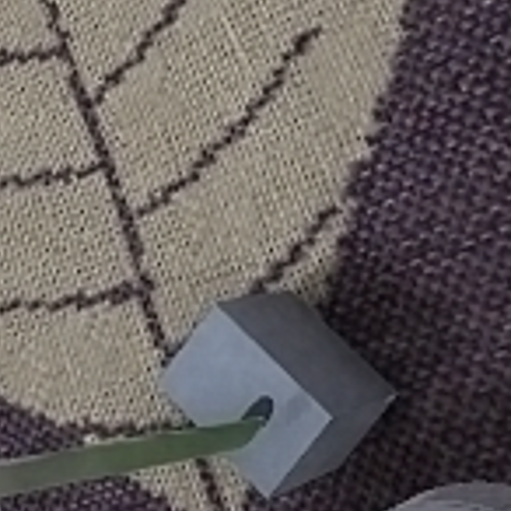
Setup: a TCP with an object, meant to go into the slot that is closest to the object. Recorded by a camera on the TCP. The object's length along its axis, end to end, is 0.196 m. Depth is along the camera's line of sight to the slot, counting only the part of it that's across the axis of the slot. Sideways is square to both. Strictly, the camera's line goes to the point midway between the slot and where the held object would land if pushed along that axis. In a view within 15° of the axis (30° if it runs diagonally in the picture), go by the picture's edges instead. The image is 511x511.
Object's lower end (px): (251, 433)
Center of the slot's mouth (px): (255, 418)
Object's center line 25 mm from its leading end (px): (177, 448)
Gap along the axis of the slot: 9.3 mm
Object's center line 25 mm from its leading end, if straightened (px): (192, 454)
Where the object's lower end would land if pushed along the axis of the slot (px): (271, 426)
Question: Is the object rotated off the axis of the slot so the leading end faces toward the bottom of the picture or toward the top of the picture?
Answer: Down
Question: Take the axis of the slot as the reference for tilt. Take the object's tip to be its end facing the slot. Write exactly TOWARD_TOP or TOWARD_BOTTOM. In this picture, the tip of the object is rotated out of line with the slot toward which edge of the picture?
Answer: TOWARD_BOTTOM
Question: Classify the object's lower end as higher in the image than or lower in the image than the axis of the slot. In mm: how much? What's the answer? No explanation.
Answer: 2.5 mm lower
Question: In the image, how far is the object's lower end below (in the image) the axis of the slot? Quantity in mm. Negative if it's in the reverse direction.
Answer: 2.5
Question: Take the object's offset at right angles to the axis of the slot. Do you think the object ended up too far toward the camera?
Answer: Yes
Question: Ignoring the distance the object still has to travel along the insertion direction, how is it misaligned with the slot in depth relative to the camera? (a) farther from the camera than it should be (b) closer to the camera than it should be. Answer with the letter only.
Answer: b
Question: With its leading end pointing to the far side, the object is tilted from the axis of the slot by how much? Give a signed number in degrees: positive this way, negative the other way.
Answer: -5.8
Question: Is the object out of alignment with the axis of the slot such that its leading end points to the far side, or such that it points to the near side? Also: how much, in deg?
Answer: 5.8° to the near side
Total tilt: 7.2°
